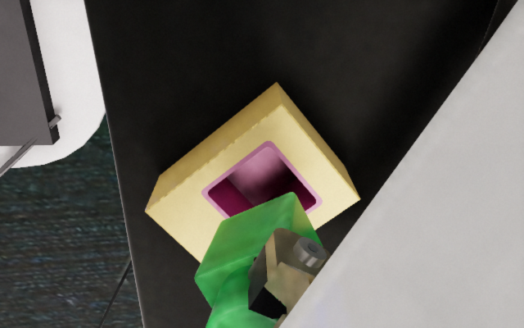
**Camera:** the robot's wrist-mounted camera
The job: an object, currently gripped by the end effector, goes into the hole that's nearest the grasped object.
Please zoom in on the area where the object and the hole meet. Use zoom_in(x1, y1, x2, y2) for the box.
zoom_in(100, 18, 410, 328)
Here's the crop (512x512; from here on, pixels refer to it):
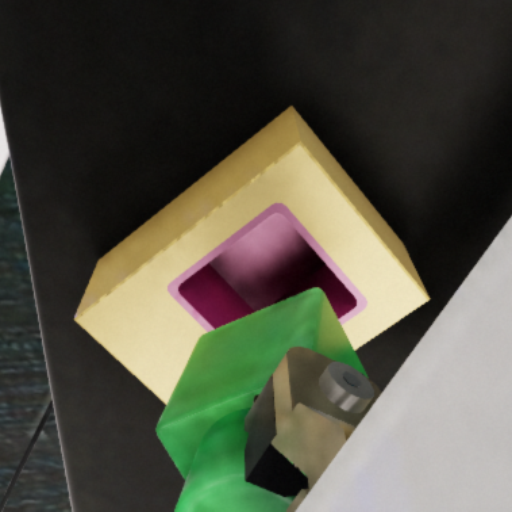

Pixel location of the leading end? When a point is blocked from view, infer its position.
(288, 368)

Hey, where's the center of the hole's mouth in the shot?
(268, 296)

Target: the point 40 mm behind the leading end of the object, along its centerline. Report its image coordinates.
(264, 483)

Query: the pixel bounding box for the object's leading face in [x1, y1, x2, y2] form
[195, 282, 382, 446]

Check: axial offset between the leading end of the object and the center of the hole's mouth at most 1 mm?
no

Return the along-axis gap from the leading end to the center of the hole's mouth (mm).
30.4 mm

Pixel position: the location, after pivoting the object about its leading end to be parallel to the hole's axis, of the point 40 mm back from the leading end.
(302, 502)

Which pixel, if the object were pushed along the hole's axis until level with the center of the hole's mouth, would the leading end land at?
(282, 301)

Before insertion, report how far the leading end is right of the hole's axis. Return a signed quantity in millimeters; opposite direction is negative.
3.5

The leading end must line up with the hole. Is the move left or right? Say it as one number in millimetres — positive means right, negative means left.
-3.5

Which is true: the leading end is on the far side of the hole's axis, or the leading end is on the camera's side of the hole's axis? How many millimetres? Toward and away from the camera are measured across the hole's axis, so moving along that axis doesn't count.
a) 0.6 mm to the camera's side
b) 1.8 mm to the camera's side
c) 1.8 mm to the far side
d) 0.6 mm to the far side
c

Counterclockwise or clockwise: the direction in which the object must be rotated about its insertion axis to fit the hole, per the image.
counterclockwise

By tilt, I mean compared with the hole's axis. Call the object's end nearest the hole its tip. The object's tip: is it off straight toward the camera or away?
Away, by 6°.

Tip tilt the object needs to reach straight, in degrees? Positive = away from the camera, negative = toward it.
-6°

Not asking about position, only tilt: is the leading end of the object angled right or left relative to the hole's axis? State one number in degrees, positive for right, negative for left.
9

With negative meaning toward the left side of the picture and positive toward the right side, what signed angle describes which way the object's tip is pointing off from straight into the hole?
+9°
